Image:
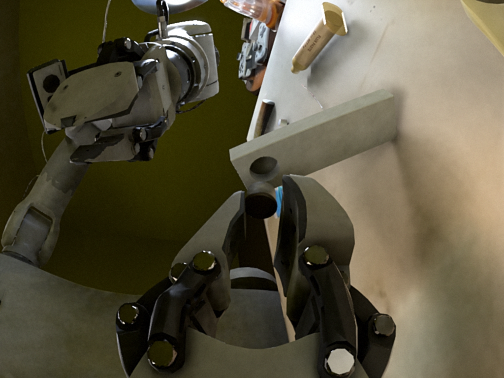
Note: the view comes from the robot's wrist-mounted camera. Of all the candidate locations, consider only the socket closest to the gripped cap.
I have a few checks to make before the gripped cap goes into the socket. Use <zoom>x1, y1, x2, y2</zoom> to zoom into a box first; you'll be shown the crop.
<zoom>200, 120, 300, 220</zoom>
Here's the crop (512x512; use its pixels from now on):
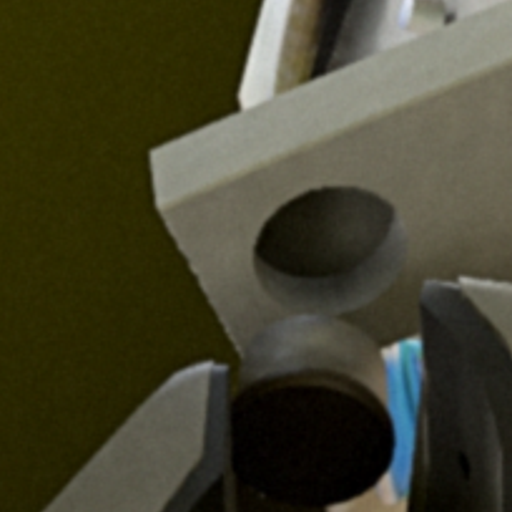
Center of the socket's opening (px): [331, 252]
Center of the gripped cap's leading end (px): [313, 374]
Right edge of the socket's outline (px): [406, 231]
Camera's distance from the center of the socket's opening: 13.6 cm
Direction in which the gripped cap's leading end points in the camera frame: [0.07, -0.61, 0.79]
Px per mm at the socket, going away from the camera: 8.0
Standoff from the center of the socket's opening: 8.4 mm
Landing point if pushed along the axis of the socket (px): [300, 323]
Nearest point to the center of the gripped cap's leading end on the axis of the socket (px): [346, 302]

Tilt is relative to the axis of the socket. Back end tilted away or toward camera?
toward

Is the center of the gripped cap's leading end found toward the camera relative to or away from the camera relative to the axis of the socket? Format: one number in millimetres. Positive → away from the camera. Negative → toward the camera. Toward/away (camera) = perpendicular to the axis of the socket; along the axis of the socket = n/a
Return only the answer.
7.8

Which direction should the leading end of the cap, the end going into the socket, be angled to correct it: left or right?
left

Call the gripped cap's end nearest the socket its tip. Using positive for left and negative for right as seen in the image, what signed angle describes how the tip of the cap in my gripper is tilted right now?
-11°
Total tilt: 12°
